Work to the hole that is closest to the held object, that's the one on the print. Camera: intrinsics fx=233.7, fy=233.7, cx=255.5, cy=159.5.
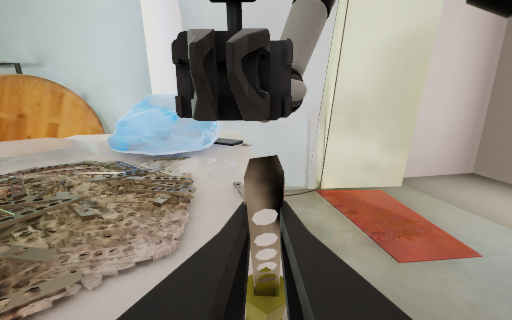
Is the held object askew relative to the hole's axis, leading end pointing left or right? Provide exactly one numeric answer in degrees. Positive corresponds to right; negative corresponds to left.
+4.6
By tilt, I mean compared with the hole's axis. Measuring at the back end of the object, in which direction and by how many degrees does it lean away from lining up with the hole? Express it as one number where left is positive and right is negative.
+4.6°
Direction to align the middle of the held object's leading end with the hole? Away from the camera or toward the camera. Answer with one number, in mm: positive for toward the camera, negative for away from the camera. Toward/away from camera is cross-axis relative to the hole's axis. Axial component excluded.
+1.8
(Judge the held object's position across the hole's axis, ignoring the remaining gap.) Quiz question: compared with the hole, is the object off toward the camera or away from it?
Away from it
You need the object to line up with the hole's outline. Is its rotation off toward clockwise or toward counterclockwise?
It's off toward counterclockwise.
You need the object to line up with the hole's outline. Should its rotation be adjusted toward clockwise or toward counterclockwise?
It should be adjusted toward clockwise.
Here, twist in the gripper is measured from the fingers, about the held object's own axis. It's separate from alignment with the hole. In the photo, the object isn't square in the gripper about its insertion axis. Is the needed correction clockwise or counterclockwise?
Clockwise
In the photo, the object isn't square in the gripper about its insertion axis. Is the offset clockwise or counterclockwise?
Counterclockwise
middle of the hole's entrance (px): (266, 288)
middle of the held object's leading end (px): (266, 284)
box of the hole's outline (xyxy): [253, 281, 279, 296]
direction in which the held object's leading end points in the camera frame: [0.05, 0.78, 0.63]
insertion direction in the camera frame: [-0.03, 0.77, 0.64]
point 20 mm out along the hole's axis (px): (268, 276)
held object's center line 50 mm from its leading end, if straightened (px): (271, 246)
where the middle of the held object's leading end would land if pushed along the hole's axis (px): (266, 286)
